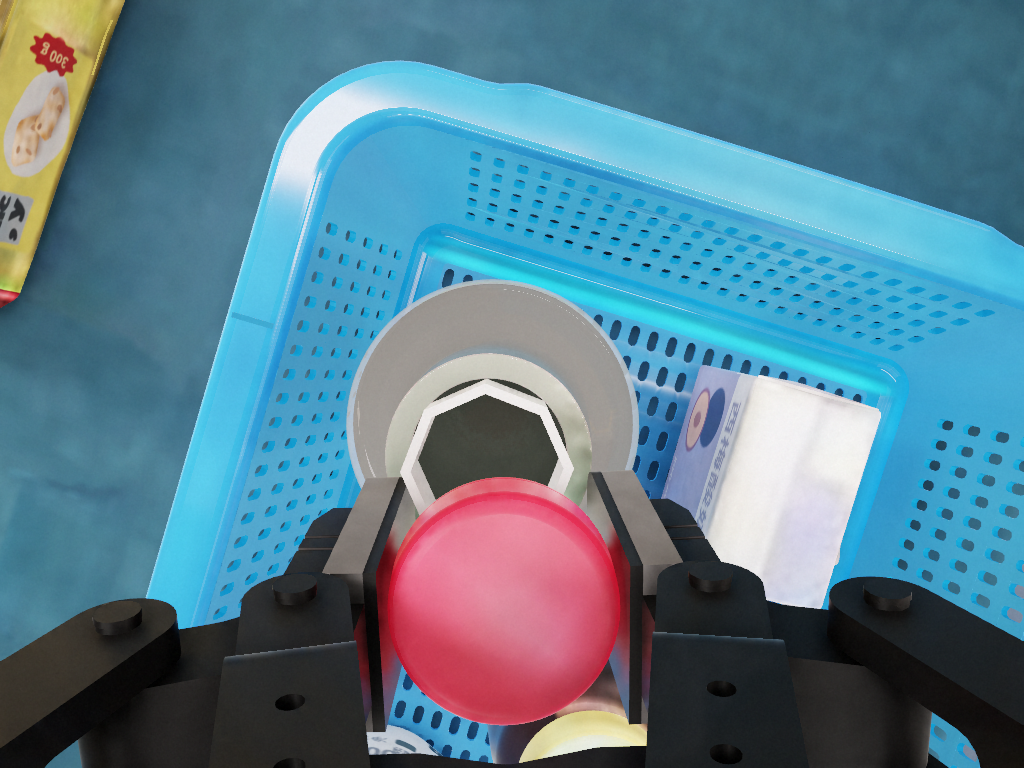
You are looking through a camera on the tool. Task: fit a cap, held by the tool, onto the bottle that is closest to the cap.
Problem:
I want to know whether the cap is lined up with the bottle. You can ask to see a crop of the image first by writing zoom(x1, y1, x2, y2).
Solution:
zoom(120, 138, 750, 768)
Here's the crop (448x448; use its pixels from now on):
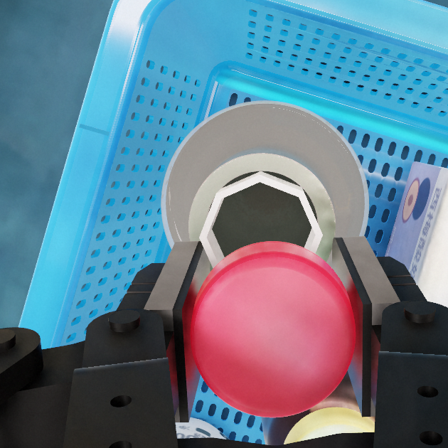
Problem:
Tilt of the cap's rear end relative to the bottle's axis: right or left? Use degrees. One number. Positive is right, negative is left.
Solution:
+0.6
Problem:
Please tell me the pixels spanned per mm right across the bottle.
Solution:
4.9
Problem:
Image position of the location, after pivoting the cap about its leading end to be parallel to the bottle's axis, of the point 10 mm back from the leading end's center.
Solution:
(272, 333)
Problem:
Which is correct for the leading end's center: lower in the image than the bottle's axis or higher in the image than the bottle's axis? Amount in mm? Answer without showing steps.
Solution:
15 mm lower
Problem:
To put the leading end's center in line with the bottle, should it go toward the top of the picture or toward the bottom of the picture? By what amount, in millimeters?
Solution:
15 mm up
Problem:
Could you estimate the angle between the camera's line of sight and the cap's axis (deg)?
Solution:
11.0
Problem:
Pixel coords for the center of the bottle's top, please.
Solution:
(260, 236)
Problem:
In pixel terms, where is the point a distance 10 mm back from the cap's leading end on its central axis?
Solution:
(272, 329)
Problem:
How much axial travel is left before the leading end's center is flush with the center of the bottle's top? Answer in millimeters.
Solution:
Can't tell exactly when looking along the axis: about 0 to 15 mm. A look from the side would help.
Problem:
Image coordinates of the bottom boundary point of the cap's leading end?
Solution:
(272, 397)
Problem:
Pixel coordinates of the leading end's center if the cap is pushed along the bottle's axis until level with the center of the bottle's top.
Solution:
(272, 309)
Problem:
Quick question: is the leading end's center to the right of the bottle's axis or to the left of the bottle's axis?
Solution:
Right
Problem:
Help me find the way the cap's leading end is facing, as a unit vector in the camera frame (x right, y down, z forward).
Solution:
[-0.02, 0.01, 1.00]
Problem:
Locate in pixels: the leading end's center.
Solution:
(272, 319)
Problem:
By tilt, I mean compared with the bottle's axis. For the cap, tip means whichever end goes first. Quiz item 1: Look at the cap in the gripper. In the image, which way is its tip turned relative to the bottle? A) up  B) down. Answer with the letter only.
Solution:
B
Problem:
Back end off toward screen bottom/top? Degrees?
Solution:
Toward screen top, 4.2°
